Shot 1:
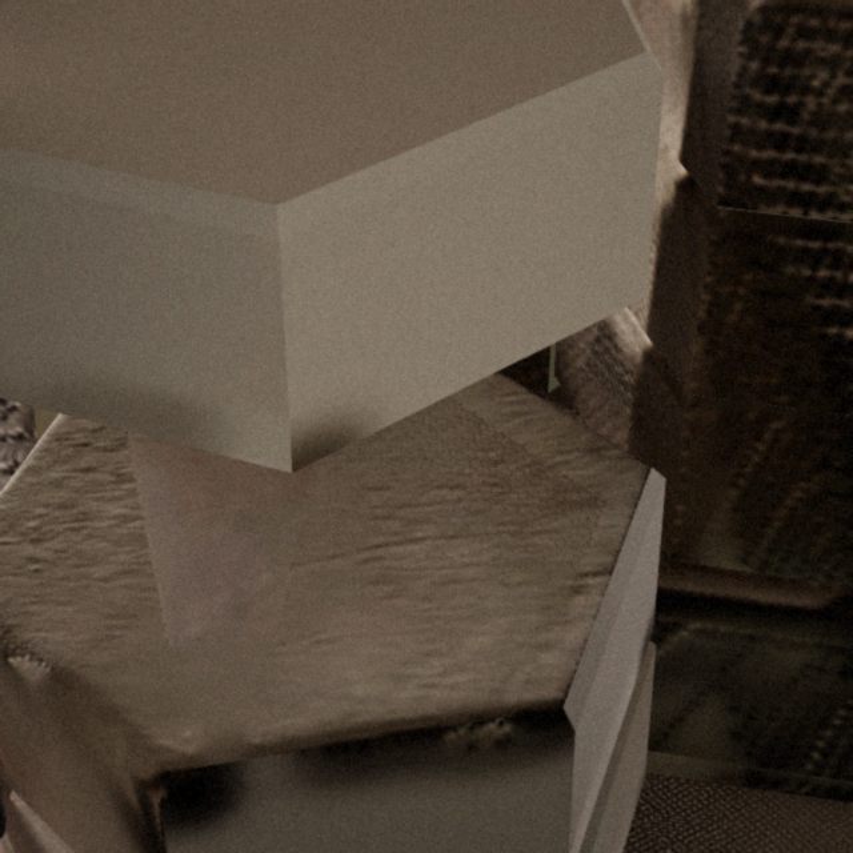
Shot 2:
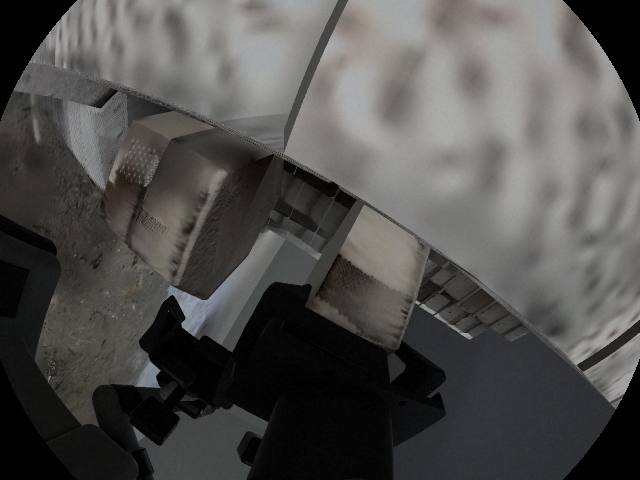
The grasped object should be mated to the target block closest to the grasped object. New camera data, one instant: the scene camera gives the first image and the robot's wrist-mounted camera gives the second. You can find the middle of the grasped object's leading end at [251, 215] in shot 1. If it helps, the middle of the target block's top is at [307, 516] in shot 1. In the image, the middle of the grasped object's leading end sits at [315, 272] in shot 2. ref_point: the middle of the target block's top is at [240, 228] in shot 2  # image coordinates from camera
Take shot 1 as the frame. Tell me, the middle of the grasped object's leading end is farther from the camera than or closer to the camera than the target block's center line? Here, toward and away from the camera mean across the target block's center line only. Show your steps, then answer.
Shot 1: leading end at [251, 215], target block at [307, 516]
Shot 2: leading end at [315, 272], target block at [240, 228]
Let g be the gap along the axis, d the offset away from shot 1's camera, and s the offset to the right in shot 1
s ≈ -10.8 mm
In shot 1 it looks 84.2 mm out along the axis: 0.76 g + 0.65 d + 0.01 s = 84.2
In shot 2 it looks 92.1 mm out along the axis: 0.95 g - 0.19 d + 0.26 s = 92.1
Solving: g = 102.0 mm, d = 10.5 mm
=> Farther

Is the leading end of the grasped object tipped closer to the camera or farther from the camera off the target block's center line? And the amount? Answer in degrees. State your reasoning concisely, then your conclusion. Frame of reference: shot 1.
Leading end at [251, 215]
50 mm back along its center line: [241, 55]
If it were straight, that would be at [240, 53]
The difference has a component of 1.6 px closer to the camera
At about 1.8 px/mm, that's 1.6 / 1.8 = 0.9 mm
Its tail end leans asin(0.9 / 50) = 1° that way, so its leading end points farther from the camera
=> Farther, 1 degree
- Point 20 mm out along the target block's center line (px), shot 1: [304, 465]
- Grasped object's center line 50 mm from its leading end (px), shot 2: [353, 294]
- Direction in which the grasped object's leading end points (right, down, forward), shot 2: [-0.86, -0.52, 0.00]
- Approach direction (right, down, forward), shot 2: [-0.86, -0.51, 0.01]
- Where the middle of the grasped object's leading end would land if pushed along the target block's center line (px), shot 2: [238, 225]
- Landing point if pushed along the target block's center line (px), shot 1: [270, 498]
